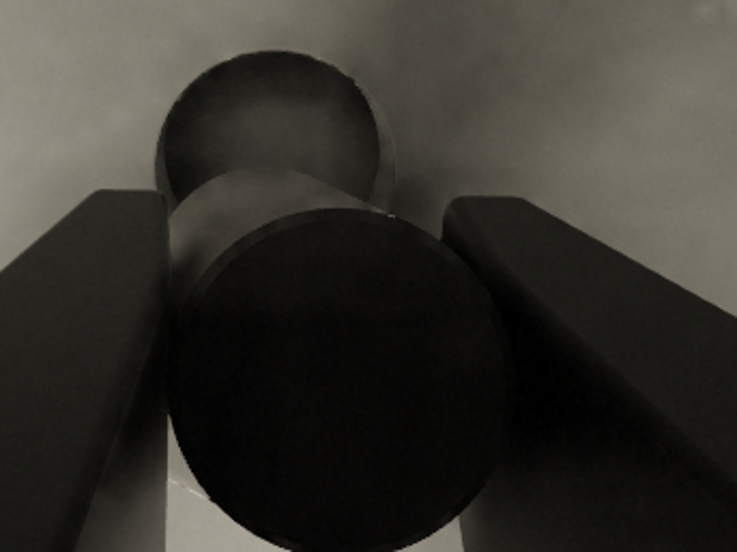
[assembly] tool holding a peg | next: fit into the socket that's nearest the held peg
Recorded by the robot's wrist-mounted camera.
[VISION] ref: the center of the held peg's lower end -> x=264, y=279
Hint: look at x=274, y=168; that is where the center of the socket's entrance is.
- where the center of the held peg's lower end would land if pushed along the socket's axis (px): x=264, y=277
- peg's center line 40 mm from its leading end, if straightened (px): x=274, y=407
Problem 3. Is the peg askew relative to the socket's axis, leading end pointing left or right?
left
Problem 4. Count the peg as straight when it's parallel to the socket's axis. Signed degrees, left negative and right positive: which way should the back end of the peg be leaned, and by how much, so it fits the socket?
-3°
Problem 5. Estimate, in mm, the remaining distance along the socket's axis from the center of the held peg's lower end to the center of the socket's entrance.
Can't tell exactly when looking along the axis: probably 0 to 12 mm. A look from the side would settle it.
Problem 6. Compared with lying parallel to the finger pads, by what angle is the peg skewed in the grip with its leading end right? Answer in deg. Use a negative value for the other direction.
0
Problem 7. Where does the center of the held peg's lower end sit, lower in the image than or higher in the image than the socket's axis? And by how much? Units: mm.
lower, 7.8 mm
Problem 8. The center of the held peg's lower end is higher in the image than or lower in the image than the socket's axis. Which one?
lower
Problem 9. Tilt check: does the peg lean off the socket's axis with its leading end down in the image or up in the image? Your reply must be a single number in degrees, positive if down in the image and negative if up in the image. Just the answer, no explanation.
4
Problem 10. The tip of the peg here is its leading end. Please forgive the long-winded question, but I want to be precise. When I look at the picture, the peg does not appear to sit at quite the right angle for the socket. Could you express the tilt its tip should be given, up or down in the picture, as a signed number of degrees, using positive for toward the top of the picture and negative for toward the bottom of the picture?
+4°
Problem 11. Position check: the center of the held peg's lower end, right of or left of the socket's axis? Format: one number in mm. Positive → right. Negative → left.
-0.7
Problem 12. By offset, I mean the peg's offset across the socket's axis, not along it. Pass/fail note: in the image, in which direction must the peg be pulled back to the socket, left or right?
Right
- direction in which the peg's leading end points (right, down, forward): [0.04, 0.07, 1.00]
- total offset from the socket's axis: 7.8 mm
